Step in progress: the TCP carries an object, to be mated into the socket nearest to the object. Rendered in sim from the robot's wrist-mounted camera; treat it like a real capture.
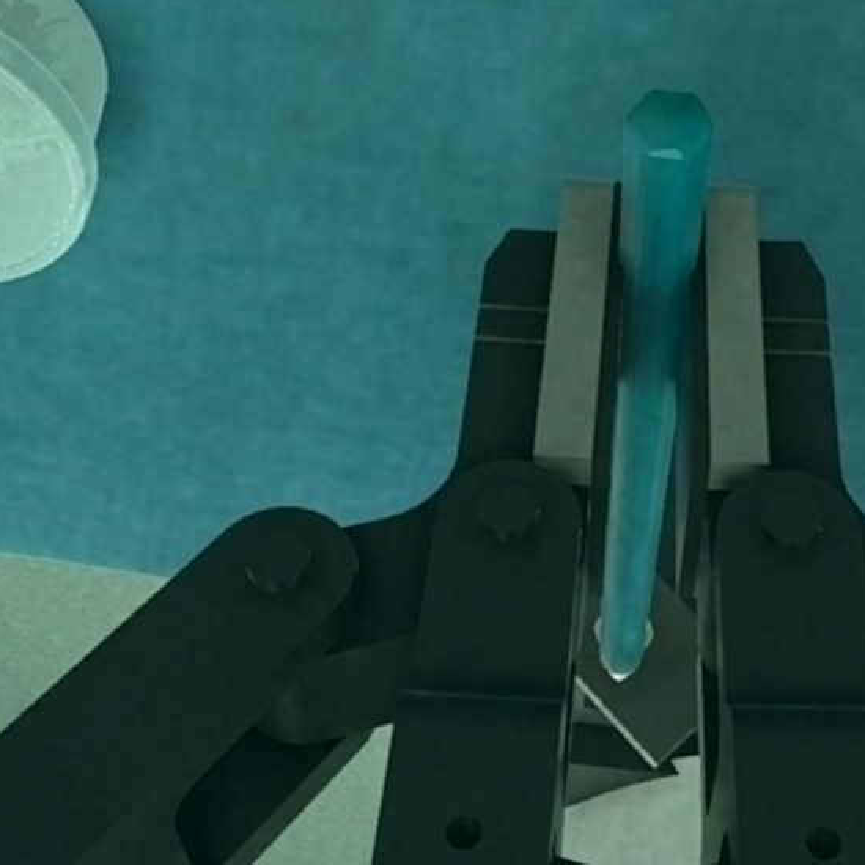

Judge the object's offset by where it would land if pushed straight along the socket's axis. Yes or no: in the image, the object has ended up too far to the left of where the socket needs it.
Yes

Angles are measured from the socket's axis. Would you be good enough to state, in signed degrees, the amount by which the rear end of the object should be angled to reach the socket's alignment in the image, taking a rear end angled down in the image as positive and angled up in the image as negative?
+11°

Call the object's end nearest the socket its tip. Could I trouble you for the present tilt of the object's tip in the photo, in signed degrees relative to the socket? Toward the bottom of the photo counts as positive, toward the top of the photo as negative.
+11°

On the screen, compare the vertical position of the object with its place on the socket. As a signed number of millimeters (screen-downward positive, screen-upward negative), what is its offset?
+9.0 mm

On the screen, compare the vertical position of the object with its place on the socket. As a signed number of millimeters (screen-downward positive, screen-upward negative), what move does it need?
-9.0 mm

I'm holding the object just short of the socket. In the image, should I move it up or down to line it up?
up
